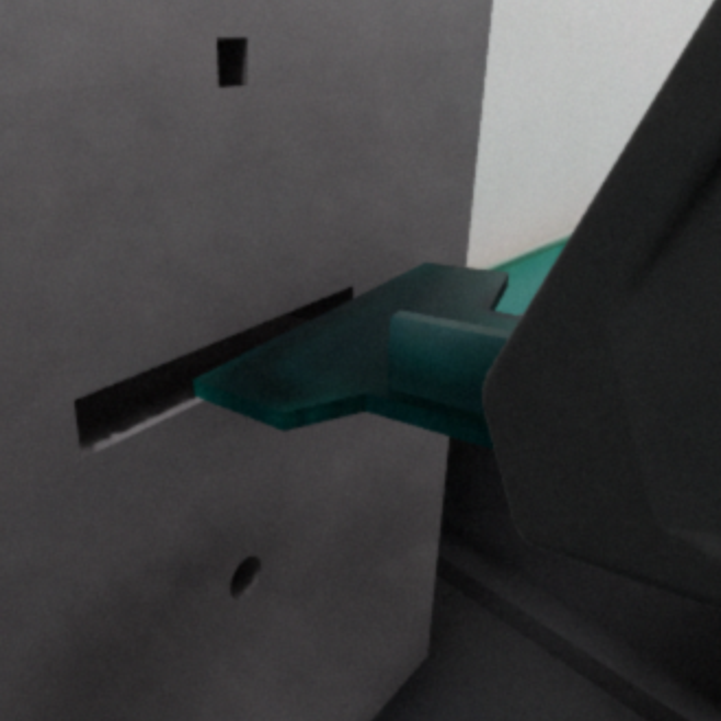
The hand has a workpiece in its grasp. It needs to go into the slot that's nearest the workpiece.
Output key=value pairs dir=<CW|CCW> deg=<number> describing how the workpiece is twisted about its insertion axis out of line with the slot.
dir=CCW deg=3.1
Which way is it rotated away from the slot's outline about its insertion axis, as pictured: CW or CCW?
CCW
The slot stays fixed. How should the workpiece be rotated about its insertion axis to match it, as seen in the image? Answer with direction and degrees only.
clockwise 3.1 degrees
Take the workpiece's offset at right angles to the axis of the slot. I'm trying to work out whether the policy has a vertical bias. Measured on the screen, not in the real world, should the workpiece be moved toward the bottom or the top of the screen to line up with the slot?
Bottom
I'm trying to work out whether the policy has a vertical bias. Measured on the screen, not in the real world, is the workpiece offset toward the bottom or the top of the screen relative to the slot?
Top
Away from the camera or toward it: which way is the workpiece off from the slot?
away
